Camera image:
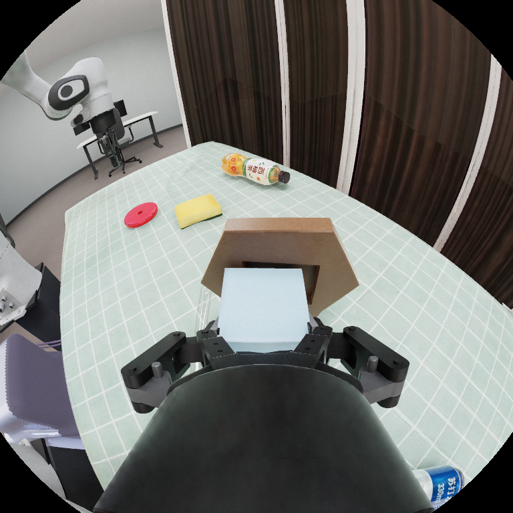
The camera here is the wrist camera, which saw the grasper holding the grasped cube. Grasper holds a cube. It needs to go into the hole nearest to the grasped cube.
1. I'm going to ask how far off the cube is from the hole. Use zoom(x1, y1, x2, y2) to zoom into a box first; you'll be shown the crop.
zoom(150, 210, 360, 420)
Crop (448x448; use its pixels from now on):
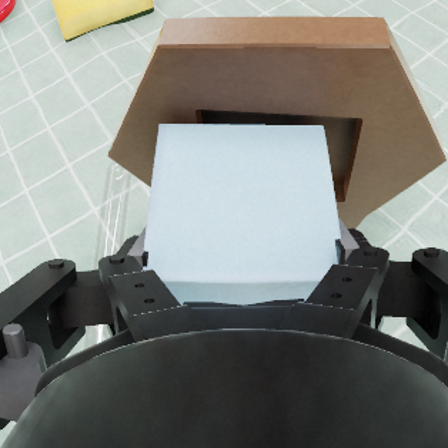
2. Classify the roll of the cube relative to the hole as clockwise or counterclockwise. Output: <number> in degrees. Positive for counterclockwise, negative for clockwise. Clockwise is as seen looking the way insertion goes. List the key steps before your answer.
Across its leading end, its midline runs from x=165, y=174 to x=317, y=169
Matched to the hole, that would run from x=165, y=175 to x=317, y=168
So it's rolled about 1° clockwise
So: -1
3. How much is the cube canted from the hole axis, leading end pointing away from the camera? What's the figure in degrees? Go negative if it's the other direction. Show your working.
If it were straight, the cube would be seen about 57° from end-on
It's seen about 54° from end-on
Its back end leans 57 - 54 = 3° towards the camera, so its leading end points away from the camera
So: 3
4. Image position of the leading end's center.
x=241, y=172
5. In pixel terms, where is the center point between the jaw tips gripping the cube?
x=244, y=246
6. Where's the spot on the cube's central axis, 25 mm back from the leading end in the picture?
x=241, y=219
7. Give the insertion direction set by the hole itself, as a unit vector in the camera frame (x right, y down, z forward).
[0.09, -0.74, 0.67]
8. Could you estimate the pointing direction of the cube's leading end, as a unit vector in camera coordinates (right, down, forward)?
[0.01, -0.71, 0.71]
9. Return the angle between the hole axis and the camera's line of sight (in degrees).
55
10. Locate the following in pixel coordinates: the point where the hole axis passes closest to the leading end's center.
x=275, y=169
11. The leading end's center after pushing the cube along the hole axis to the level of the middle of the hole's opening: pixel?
x=241, y=165
